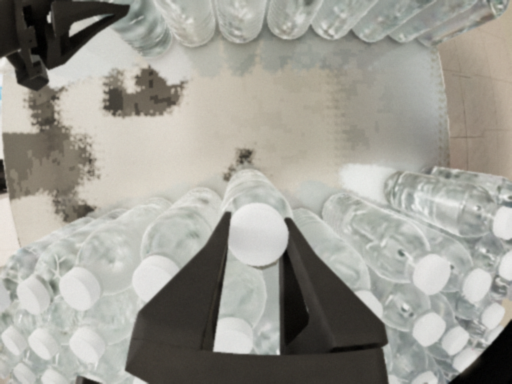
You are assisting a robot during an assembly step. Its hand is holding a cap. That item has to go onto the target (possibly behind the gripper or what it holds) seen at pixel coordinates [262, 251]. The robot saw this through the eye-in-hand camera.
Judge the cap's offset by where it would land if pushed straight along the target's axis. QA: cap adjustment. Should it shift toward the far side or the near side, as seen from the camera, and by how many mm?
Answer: Far side, 13.8 mm
